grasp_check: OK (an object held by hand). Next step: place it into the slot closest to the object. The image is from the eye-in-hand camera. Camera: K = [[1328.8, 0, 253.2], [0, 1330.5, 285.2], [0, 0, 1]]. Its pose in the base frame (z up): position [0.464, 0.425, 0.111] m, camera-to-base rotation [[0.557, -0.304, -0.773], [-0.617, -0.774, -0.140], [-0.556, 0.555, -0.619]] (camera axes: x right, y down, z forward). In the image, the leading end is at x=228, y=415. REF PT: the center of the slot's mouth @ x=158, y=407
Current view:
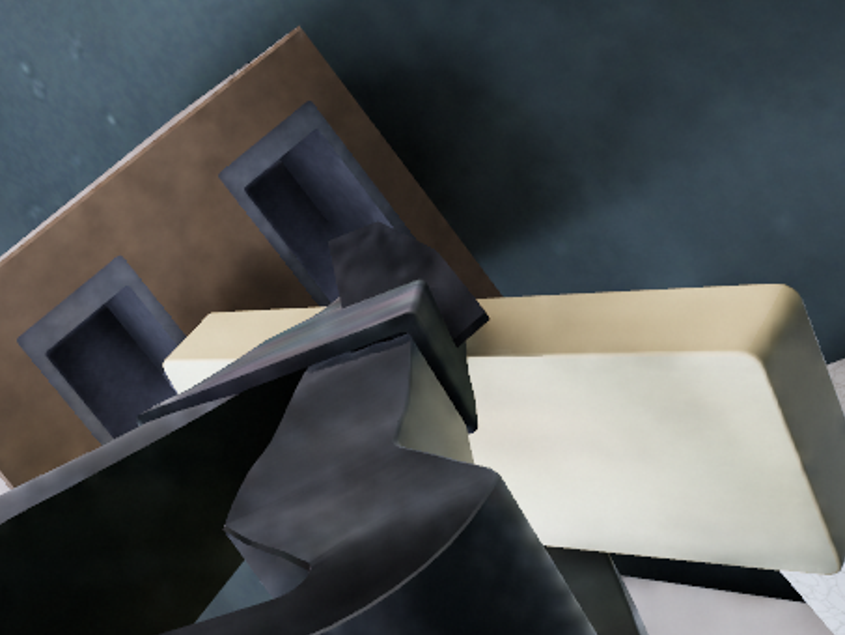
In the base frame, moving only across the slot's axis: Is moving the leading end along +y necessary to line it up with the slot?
Yes
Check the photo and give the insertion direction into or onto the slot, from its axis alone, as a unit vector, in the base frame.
[-0.94, 0.00, -0.35]
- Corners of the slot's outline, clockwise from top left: x=43, y=353, x=127, y=283, x=267, y=457, x=188, y=530
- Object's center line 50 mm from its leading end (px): x=569, y=425
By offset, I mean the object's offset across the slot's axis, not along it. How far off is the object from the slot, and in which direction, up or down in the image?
1.2 mm down
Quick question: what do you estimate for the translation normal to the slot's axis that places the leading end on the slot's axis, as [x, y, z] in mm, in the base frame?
[-1.6, 5.5, 4.4]
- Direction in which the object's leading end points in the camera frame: [-0.70, 0.05, 0.72]
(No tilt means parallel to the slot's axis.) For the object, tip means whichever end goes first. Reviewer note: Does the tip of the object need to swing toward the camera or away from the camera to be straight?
The tip needs to swing 25° away from the camera.
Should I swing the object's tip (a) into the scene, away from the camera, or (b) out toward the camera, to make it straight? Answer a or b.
a
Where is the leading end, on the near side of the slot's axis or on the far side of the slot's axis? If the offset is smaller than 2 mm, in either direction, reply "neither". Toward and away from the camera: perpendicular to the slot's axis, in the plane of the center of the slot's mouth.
Far side
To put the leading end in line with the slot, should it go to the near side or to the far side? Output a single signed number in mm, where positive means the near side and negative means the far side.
7.1
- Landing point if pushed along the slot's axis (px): x=210, y=415
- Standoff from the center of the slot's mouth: 7.6 mm
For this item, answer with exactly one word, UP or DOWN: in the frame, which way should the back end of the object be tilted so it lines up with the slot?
UP
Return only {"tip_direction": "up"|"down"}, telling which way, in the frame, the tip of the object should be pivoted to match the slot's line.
{"tip_direction": "down"}
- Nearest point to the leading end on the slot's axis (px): x=174, y=406
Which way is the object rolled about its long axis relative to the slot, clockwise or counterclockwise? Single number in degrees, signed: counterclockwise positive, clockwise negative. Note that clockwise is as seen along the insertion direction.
0
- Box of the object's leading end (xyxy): [157, 312, 292, 515]
